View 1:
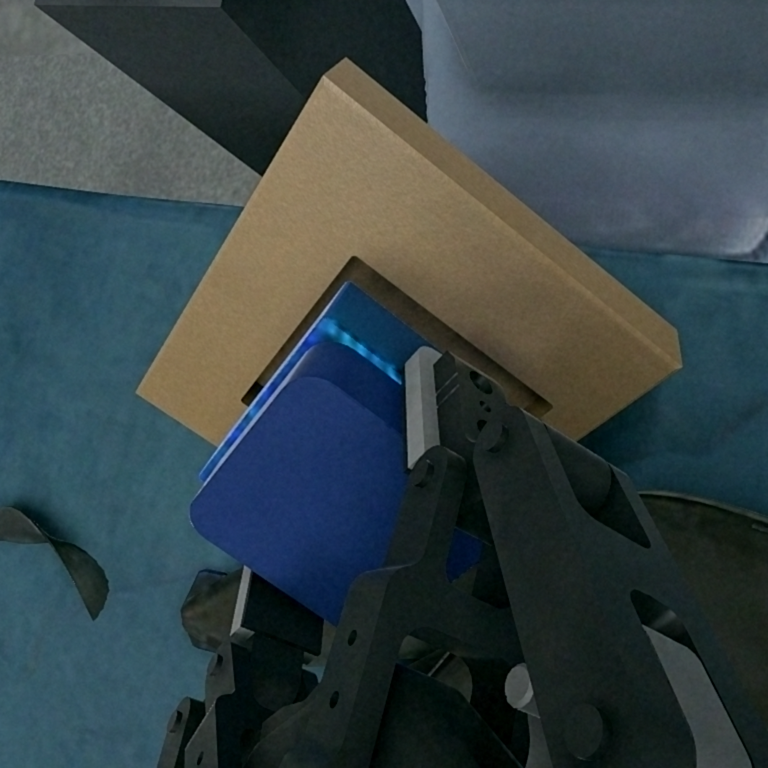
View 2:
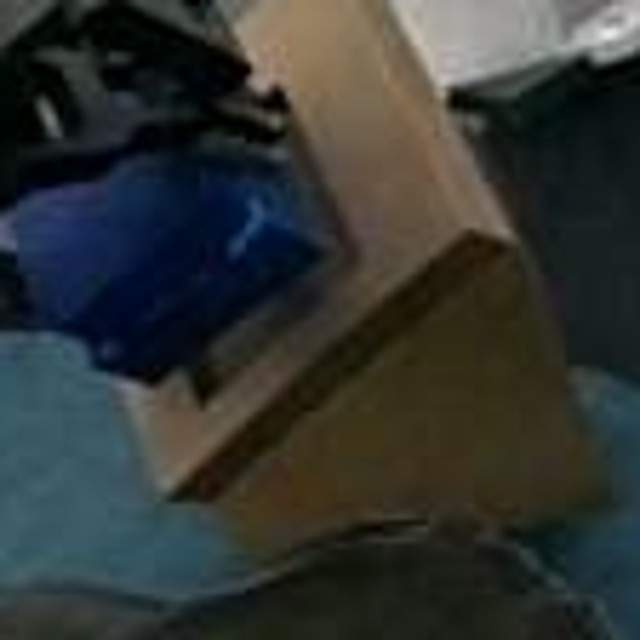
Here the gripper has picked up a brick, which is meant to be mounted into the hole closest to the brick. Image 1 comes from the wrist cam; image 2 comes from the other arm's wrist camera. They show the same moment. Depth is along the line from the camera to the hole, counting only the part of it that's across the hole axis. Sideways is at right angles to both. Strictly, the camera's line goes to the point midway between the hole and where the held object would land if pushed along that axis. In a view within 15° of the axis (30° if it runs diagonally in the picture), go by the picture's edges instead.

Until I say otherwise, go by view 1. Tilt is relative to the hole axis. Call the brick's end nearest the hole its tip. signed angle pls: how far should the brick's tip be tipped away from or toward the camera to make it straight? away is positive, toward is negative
-9°
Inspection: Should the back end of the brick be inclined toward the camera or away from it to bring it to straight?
The back end should be inclined 9° away from the camera.
